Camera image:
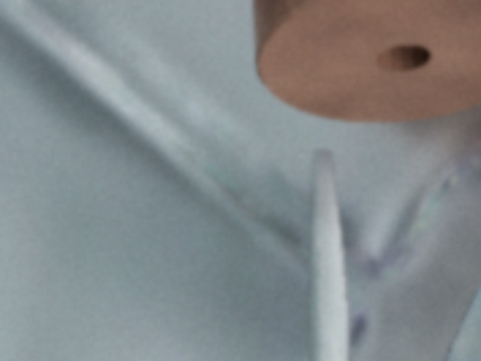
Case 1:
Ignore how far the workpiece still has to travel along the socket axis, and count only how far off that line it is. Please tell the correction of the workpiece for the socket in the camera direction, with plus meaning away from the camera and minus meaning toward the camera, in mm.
-7.8 mm

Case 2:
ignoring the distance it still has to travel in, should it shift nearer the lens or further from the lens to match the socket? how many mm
nearer the lens, 7.8 mm

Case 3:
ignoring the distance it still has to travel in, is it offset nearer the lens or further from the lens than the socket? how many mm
further from the lens, 7.8 mm

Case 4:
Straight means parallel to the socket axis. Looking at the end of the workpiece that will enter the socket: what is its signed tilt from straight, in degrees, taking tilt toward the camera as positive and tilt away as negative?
-4.3°

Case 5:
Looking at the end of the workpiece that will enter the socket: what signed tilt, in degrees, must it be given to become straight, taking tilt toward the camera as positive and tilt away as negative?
4.3°

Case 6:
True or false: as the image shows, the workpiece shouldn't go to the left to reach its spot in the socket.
True

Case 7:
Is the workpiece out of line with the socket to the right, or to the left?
left

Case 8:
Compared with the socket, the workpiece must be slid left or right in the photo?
Right
